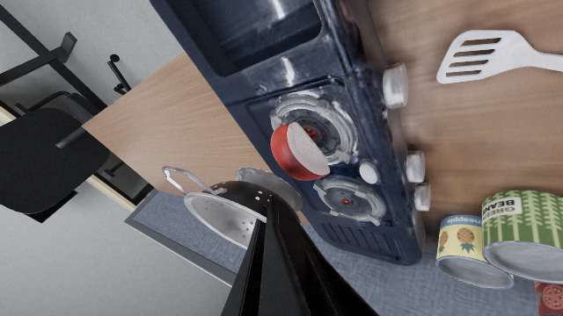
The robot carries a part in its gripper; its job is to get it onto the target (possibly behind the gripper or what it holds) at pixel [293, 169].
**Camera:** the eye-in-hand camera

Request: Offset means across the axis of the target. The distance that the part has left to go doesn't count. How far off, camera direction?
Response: 7.5 mm too far from the camera.
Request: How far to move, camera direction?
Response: 7.5 mm toward the camera.
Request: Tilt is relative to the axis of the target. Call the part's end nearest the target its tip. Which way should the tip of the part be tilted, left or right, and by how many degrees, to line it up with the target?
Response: Right, 4 degrees
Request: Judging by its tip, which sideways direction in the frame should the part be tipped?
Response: Right
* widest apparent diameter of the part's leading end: 75 px
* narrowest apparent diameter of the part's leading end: 32 px
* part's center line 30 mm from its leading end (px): (250, 224)
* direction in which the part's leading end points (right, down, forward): [0.39, -0.74, 0.55]
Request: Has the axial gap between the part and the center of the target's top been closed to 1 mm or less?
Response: no
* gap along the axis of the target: 0.0254 m
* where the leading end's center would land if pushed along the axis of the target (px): (282, 167)
